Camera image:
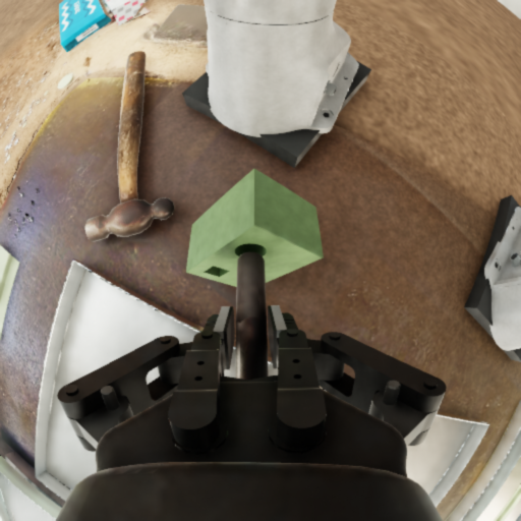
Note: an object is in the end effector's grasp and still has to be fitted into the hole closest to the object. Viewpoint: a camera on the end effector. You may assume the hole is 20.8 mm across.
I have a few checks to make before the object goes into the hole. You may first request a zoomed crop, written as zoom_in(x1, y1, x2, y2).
zoom_in(180, 210, 330, 360)
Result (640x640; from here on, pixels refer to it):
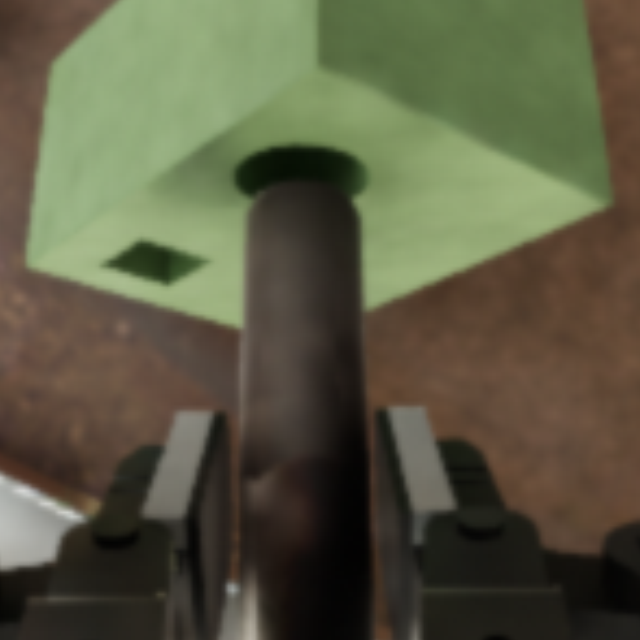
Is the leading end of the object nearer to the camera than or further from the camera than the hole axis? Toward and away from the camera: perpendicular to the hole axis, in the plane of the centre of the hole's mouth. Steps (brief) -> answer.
Leading end at (302, 202), hole at (301, 178)
Gap along the axis ≈ 2.5 mm
Pushed straight in, it lands at (302, 189)
Its miss has a component of 10.3 px further from the camera
Scale that way ≈ 3.02 px/mm
Offset = 10.3 / 3.02 = 3.4 mm
=> further
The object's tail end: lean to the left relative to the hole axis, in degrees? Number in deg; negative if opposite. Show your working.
Leading end at (302, 202)
50 mm back along its center line: (304, 521)
If it were straight, that would be at (302, 522)
The difference has a component of 2.1 px to the right
At about 7.22 px/mm, that's 2.1 / 7.22 = 0.3 mm
Its tail end leans asin(0.3 / 50) = 0° that way
=> 0
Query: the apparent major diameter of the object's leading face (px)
106
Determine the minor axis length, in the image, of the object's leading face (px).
49
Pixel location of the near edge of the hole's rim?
(301, 144)
